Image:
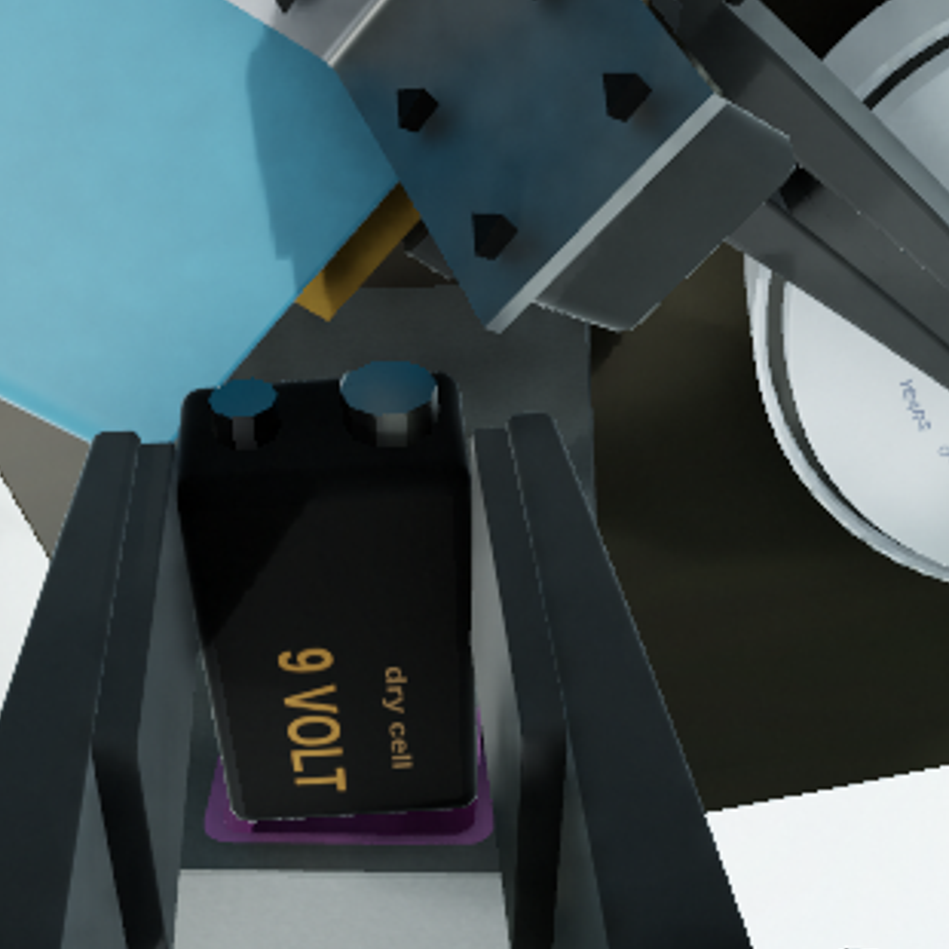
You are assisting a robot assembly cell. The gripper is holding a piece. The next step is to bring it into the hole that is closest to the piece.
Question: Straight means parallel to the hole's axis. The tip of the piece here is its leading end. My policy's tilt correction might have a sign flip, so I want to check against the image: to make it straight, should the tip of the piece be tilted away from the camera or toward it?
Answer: The tip should be tilted toward the camera.
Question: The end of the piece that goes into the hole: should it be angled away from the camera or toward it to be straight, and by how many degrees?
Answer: Toward the camera, 3.5°
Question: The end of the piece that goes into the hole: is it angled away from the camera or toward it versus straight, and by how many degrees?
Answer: Away from the camera, 3.5°
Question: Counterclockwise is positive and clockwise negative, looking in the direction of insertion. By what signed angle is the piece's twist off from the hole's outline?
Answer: +6.9°
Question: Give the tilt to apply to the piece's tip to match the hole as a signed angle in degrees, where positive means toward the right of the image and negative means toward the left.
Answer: +1.5°
